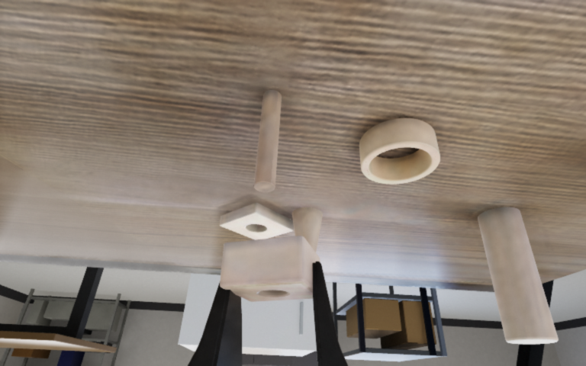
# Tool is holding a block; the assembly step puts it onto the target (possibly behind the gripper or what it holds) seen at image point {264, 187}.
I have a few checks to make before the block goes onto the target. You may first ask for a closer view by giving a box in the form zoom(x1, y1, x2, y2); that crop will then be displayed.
zoom(190, 150, 340, 300)
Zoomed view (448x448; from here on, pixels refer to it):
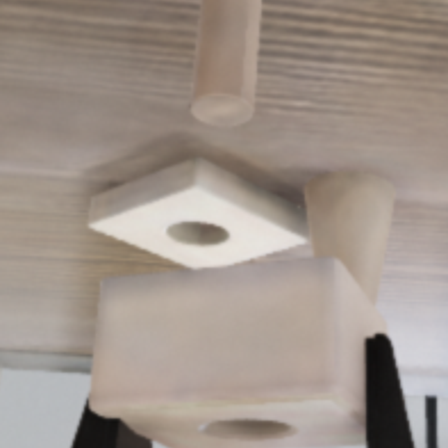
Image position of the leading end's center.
(252, 302)
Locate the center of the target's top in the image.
(221, 112)
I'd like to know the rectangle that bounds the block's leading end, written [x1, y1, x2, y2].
[96, 253, 389, 341]
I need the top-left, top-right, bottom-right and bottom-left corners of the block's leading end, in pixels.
(96, 276), (338, 253), (389, 325), (185, 341)
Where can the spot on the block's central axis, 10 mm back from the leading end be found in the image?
(250, 381)
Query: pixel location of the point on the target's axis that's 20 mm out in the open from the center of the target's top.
(209, 252)
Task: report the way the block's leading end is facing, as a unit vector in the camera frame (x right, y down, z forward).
[0.00, -0.87, 0.49]
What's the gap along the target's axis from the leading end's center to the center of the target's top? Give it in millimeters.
24 mm
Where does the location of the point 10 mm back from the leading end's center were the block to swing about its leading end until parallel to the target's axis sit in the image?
(247, 380)
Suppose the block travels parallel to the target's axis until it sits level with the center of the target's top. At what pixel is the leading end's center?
(262, 137)
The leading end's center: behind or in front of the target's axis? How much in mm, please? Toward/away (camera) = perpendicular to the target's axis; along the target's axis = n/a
6 mm behind
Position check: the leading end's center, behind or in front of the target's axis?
Behind
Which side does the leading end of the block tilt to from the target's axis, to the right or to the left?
Left
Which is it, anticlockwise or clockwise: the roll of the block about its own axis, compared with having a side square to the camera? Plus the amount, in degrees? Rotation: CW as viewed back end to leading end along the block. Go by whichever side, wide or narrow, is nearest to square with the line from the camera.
19 degrees anticlockwise
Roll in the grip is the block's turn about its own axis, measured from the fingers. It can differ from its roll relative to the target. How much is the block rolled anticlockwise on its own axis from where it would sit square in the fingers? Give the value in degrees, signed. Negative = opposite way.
12
